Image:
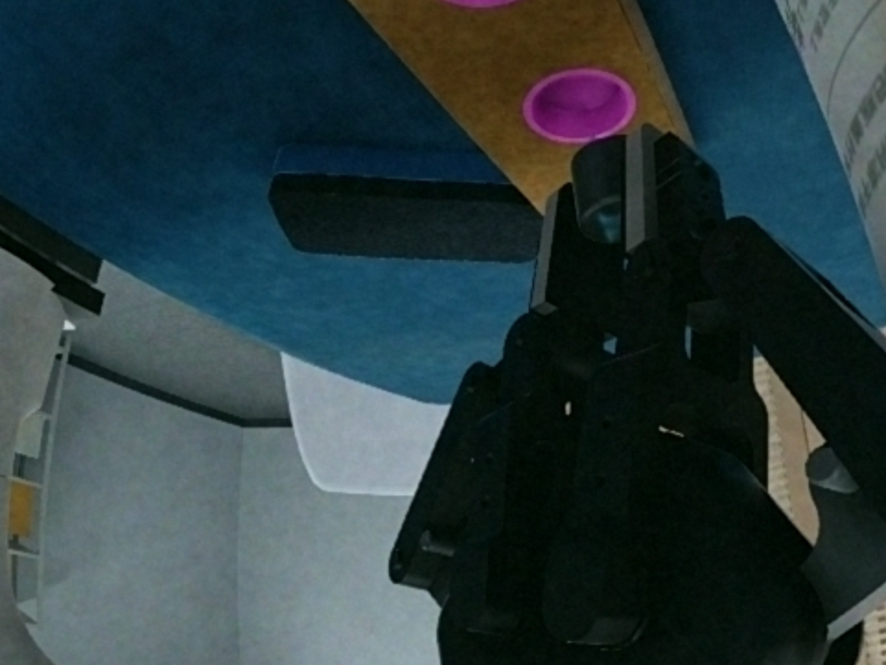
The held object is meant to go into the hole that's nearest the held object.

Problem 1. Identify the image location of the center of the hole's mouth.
[579, 108]
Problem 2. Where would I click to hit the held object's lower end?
[613, 162]
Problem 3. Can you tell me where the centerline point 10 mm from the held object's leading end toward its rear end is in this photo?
[619, 194]
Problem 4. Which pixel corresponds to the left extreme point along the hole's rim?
[531, 114]
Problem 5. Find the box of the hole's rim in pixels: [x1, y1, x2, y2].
[530, 74, 628, 138]
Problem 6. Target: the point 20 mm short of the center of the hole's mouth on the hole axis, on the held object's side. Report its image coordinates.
[585, 166]
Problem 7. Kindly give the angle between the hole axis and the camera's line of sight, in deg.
50 degrees
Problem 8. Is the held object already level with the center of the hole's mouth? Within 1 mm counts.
no
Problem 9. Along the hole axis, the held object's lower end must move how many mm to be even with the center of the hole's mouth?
21.7 mm
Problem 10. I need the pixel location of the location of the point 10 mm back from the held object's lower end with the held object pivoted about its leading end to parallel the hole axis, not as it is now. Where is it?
[617, 195]
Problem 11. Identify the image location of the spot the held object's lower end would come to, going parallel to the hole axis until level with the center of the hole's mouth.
[605, 98]
